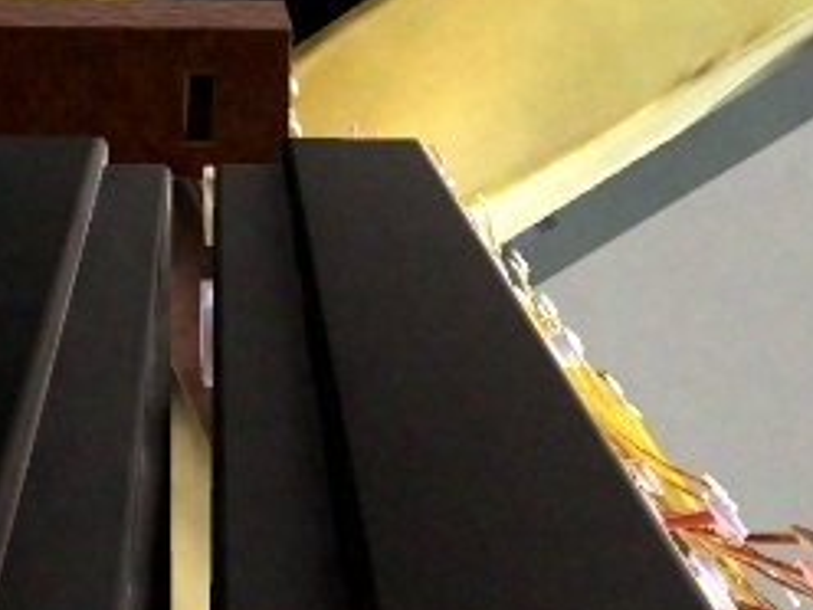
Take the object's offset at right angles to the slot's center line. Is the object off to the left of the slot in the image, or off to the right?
It's off to the right.

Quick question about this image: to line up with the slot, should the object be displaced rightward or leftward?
It should be displaced leftward.

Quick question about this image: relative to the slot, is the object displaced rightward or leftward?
It's displaced rightward.

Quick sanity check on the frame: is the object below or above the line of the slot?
Above

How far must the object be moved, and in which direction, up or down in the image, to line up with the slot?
1.7 mm down

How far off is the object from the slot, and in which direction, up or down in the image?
1.7 mm up
